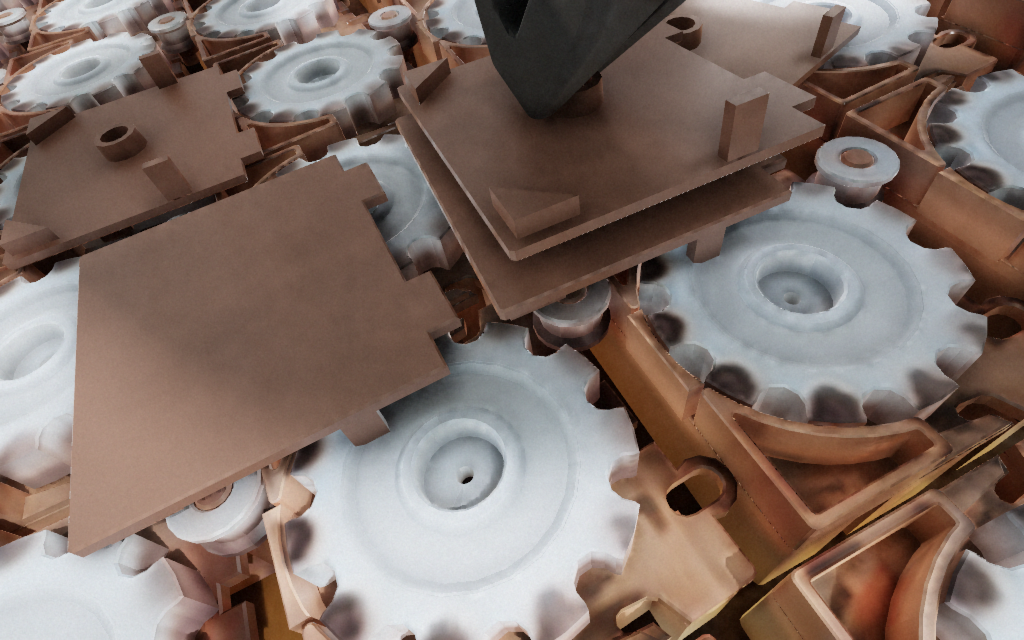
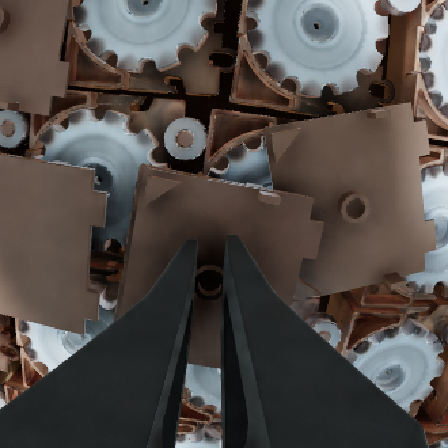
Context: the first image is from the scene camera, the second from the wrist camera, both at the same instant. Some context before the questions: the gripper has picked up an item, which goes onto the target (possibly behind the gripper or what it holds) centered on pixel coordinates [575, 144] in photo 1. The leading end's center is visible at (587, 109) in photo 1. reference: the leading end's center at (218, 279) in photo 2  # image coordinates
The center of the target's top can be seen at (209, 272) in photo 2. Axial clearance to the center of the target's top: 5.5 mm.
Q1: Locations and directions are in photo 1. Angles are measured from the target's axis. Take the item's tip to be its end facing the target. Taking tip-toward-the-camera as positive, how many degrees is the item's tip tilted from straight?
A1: 4 degrees
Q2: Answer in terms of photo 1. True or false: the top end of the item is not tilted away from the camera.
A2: False
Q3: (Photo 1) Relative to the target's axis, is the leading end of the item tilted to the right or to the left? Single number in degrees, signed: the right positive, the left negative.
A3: 1
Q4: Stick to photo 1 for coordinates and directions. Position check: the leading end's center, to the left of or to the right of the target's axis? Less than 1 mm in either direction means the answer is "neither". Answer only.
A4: Right
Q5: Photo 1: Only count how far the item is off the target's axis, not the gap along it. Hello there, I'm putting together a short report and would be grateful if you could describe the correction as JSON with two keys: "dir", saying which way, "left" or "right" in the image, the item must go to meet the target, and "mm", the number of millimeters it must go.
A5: {"dir": "left", "mm": 2.3}
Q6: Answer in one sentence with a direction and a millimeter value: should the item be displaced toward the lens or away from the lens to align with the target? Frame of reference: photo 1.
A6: It should be displaced 1.7 mm toward the lens.
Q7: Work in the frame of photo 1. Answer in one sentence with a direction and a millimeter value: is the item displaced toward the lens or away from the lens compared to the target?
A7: It is displaced 1.7 mm away from the lens.
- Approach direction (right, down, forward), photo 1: [0.14, 0.61, 0.78]
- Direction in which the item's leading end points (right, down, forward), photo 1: [0.15, 0.66, 0.74]
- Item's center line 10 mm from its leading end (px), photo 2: (219, 291)
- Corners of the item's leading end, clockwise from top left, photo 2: (145, 167), (327, 199), (283, 373), (116, 345)
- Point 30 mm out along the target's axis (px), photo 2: (205, 319)
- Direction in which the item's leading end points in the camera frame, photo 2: [0.02, 0.04, 1.00]
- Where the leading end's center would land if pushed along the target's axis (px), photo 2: (218, 272)
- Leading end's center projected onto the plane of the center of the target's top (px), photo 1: (588, 137)
